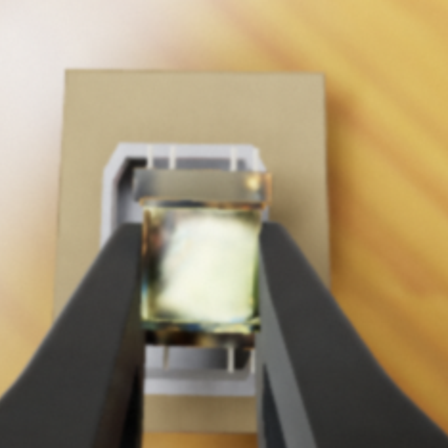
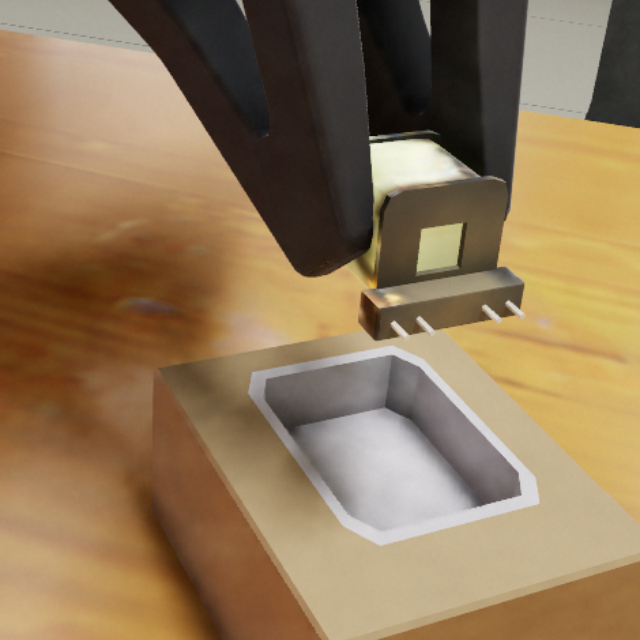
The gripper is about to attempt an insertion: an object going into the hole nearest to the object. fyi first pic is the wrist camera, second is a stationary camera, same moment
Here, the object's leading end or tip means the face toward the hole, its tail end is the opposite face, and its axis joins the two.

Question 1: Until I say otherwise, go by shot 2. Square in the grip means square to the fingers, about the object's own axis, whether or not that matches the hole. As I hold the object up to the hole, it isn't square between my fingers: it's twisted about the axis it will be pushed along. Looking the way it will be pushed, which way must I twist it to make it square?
Counterclockwise
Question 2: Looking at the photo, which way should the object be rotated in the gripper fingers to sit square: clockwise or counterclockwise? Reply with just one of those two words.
counterclockwise
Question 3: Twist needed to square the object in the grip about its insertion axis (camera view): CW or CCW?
CCW
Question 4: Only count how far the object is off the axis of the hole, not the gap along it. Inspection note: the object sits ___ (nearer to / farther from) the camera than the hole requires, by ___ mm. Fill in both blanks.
Nearer to, 4 mm
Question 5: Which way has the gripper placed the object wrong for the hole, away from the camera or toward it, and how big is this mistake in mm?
Toward the camera, 4 mm.
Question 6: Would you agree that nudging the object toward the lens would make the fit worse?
Yes
